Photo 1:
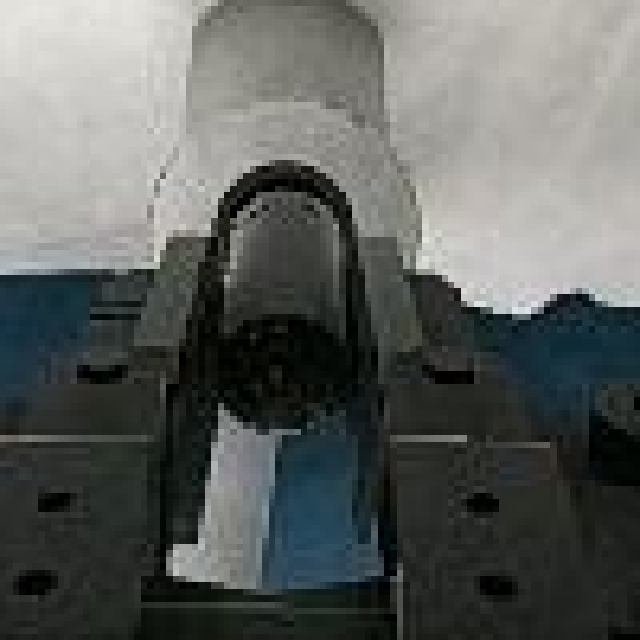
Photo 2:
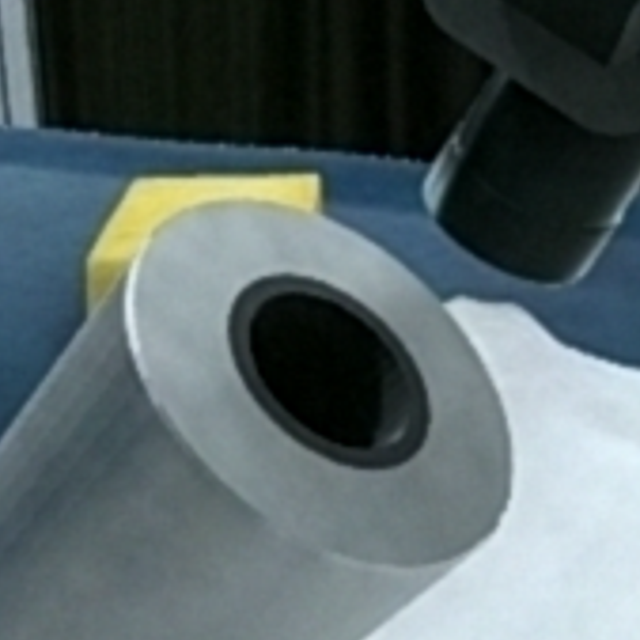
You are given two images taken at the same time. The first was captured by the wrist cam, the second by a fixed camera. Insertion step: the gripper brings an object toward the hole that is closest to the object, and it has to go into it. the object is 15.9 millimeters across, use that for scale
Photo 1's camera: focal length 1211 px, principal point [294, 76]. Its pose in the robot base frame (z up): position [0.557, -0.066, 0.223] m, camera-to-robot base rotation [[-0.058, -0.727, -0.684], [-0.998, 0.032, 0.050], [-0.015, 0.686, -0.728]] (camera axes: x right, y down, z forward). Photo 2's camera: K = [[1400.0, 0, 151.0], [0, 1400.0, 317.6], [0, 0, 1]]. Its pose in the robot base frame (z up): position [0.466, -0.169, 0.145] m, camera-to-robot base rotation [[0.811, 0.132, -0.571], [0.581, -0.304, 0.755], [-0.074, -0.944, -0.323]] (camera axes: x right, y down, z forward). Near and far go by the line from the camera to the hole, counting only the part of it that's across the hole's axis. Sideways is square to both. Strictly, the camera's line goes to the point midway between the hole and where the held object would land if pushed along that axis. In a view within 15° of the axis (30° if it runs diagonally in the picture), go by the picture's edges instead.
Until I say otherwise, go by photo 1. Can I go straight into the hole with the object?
No. Tilt the object's back end 11.2° toward the top of the picture, pivoting on its leading end. Shift the object 2 mm toward the bottom of the picture. Then push it straight in.

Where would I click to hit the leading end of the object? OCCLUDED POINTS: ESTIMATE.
[286, 241]

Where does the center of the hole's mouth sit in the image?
[284, 233]

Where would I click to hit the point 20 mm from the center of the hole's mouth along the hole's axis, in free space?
[284, 252]

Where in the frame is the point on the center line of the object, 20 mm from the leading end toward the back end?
[284, 295]

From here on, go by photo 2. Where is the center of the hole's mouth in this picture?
[331, 367]

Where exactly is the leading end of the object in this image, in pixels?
[504, 226]

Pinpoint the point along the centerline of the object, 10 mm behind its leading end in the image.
[561, 134]

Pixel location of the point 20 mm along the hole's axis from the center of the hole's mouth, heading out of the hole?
[449, 244]

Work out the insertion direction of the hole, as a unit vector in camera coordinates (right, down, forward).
[-0.45, 0.59, 0.67]

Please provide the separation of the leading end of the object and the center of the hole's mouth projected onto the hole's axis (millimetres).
25 mm

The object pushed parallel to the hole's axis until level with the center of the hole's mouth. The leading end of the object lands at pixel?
[346, 387]

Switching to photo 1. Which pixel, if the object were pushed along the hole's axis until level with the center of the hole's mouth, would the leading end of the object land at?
[285, 218]
